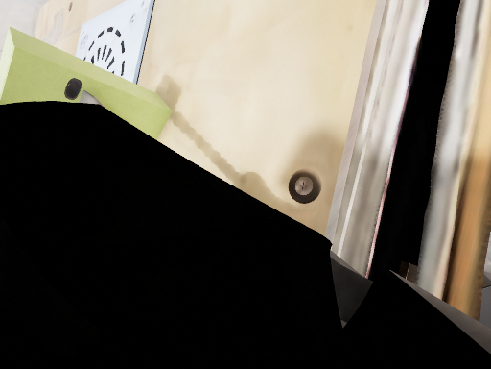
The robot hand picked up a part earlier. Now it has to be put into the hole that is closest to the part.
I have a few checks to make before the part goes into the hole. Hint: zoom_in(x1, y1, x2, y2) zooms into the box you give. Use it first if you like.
zoom_in(20, 50, 120, 150)
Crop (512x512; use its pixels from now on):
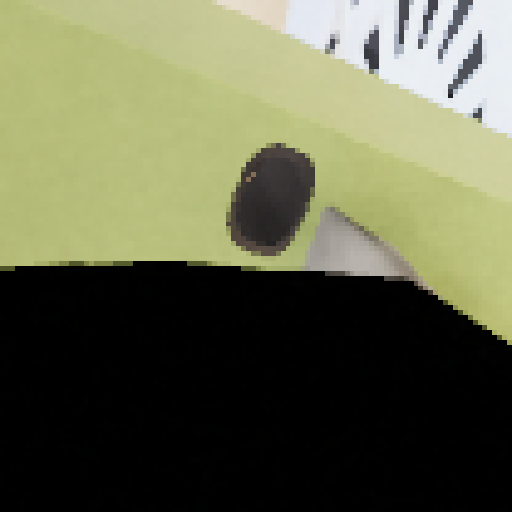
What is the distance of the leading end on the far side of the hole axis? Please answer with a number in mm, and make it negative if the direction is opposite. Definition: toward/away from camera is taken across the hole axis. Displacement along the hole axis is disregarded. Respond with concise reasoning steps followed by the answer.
Leading end at [318, 238], hole at [271, 201]
Gap along the axis ≈ 0.3 mm
Pushed straight in, it lands at [317, 237]
Its miss has a component of 46.4 px away from the camera
Scale that way ≈ 10.73 px/mm
Offset = 46.4 / 10.73 = 4.3 mm
So: 4.3
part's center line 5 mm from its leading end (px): [344, 260]
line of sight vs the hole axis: 24°
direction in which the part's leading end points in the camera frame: [-0.75, -0.56, 0.35]
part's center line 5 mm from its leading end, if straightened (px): [329, 261]
